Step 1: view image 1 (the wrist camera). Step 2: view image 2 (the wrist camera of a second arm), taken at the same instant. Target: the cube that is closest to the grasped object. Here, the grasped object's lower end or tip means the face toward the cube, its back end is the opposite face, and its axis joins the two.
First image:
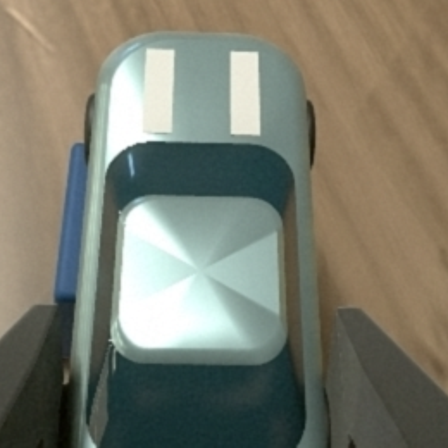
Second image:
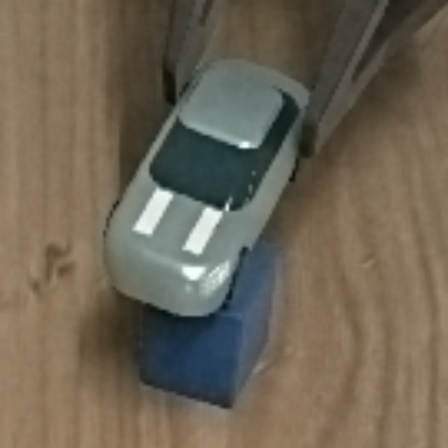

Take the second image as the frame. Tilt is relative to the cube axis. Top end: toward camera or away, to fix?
away
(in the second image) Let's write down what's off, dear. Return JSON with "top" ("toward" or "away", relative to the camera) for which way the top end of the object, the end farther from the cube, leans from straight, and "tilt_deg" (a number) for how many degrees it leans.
{"top": "toward", "tilt_deg": 2.0}
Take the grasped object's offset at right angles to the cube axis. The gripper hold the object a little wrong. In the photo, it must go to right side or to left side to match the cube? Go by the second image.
Right side
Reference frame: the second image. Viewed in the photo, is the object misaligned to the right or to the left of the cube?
Left
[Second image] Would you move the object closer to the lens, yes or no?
Yes
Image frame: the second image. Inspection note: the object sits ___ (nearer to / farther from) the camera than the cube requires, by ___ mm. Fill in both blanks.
Farther from, 12.6 mm
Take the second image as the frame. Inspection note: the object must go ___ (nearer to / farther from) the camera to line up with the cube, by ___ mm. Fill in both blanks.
Nearer to, 12.6 mm
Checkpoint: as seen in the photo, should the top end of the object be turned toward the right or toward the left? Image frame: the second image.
left
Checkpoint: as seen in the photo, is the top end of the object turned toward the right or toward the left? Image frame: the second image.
right
